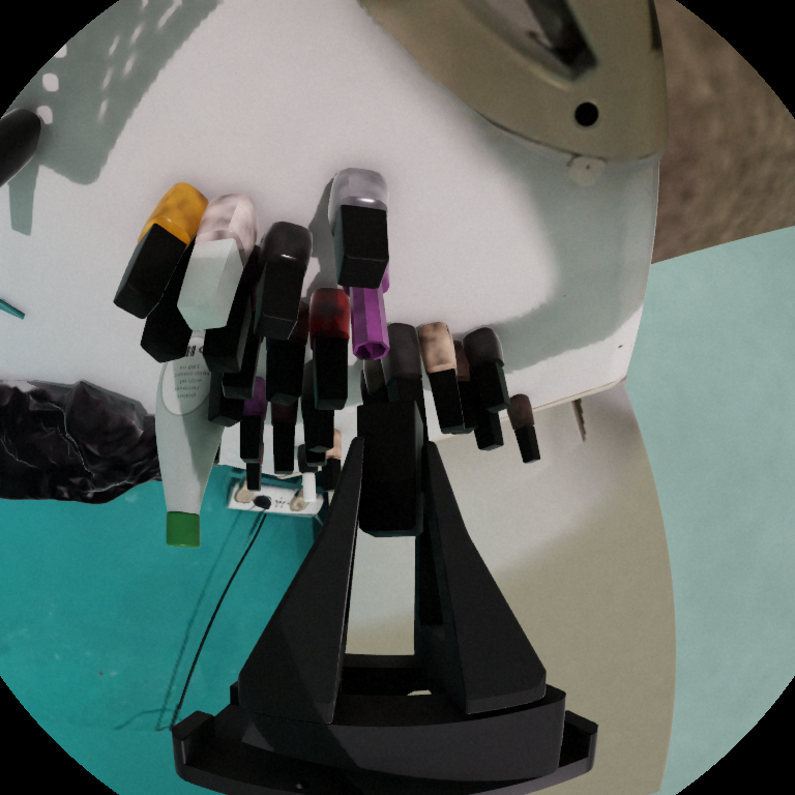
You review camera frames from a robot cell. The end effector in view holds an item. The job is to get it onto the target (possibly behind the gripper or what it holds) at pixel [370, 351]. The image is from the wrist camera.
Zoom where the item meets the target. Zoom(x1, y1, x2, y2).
zoom(140, 260, 510, 630)
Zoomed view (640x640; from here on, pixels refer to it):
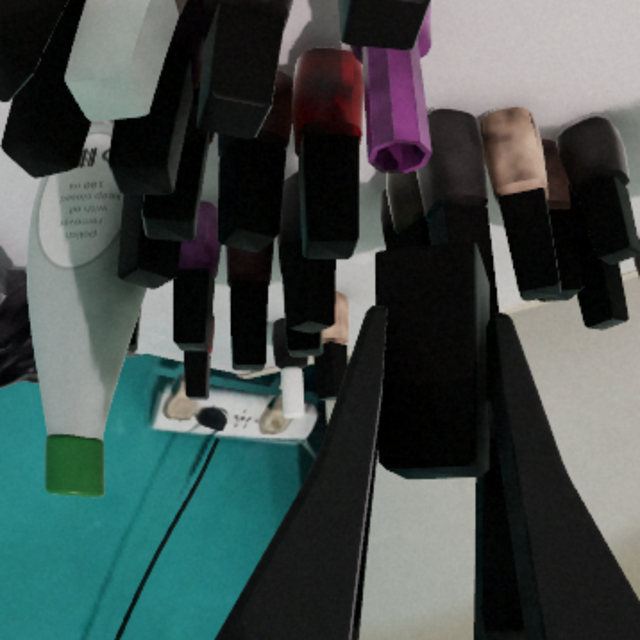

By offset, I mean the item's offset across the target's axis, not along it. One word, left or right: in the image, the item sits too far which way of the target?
right

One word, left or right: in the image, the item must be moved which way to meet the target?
left

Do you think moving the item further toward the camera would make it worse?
Yes

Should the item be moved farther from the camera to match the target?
Yes

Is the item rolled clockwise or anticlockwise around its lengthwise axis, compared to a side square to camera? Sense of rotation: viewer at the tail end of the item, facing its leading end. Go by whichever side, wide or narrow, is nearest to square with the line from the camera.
Anticlockwise

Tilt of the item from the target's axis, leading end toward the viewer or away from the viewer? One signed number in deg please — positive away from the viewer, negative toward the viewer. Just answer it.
7

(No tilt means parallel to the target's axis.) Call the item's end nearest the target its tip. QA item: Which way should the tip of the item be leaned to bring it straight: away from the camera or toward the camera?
The tip should be leaned 7° toward the camera.

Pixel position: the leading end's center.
[434, 270]

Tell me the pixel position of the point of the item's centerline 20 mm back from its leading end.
[435, 365]

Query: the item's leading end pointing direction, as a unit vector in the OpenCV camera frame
[-0.01, -0.85, 0.52]

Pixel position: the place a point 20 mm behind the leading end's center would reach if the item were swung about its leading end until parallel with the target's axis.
[446, 368]

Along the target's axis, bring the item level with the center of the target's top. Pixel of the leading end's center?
[419, 139]
